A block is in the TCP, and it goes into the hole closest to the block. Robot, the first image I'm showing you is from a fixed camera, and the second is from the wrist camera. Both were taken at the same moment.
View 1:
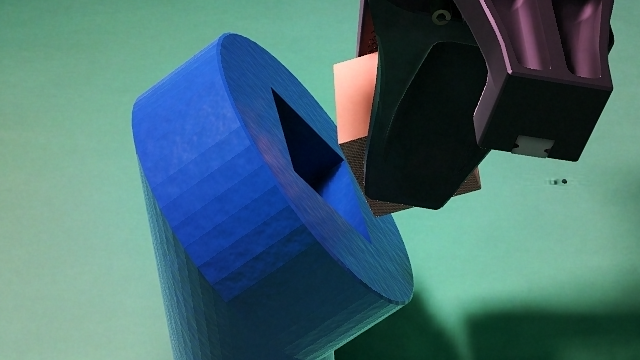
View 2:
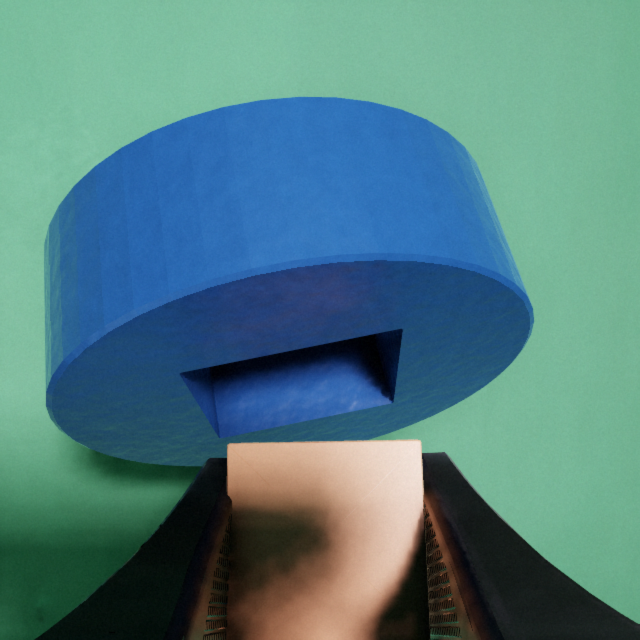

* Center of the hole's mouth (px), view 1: (320, 165)
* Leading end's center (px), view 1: (353, 141)
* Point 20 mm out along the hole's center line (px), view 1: (381, 123)
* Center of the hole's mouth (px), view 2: (300, 390)
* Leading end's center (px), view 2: (326, 443)
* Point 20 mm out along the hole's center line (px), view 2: (321, 498)
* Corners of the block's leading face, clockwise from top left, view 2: (226, 443), (421, 439), (405, 443), (251, 446)
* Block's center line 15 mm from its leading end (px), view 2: (328, 531)
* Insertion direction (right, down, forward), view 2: [-0.19, -0.87, 0.45]
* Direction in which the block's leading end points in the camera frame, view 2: [-0.02, -0.98, 0.20]
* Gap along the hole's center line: 10.3 mm
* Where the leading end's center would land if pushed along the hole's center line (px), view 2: (315, 390)
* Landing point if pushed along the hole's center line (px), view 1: (322, 162)
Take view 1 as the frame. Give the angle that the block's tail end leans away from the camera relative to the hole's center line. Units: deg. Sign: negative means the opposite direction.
1
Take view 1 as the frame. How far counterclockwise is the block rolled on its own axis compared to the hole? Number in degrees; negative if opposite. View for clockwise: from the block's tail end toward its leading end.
1
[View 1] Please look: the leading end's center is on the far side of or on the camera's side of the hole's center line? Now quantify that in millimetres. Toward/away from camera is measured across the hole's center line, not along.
3.3 mm to the far side
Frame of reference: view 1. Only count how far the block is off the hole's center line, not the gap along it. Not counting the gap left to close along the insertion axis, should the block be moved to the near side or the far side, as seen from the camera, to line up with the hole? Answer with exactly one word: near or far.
near
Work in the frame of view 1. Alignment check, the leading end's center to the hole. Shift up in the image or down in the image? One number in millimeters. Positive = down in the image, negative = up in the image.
0.3
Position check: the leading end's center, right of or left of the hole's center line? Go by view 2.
Right
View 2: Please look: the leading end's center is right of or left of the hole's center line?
Right
